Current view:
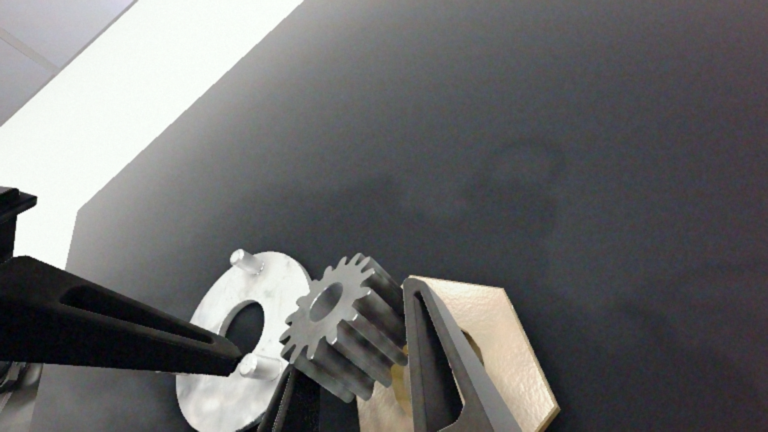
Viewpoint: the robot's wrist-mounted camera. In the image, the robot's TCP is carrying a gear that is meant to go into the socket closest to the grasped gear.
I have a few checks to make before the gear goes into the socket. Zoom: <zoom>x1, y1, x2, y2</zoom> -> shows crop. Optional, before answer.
<zoom>260, 112, 580, 432</zoom>
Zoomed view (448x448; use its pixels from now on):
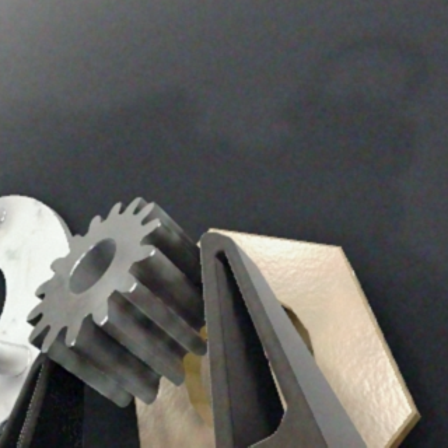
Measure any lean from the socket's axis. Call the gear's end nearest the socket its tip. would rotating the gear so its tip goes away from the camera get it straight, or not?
yes
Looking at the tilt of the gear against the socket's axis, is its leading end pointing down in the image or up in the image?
down
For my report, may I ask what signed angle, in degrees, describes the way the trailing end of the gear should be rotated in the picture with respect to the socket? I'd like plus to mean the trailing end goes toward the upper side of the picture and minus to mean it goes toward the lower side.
-14.0°
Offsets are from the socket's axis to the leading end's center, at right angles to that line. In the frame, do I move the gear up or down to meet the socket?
down
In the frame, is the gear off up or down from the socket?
up
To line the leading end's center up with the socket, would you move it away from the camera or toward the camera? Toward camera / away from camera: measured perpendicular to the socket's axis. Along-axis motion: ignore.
toward
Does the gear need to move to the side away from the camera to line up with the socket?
No
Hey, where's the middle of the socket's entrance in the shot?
(244, 360)
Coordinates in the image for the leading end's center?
(158, 322)
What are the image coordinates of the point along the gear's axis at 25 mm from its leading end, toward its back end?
(92, 266)
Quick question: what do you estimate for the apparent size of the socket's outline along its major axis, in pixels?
154 px
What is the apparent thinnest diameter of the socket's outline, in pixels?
132 px
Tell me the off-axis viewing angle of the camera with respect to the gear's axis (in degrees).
53.5 deg
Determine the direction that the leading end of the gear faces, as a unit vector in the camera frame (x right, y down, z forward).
[0.61, 0.69, 0.39]
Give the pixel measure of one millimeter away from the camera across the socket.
3.1
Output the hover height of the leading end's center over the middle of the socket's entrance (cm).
4.33 cm
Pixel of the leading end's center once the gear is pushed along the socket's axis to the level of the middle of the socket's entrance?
(220, 347)
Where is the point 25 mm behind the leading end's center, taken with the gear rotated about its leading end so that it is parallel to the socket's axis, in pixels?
(104, 300)
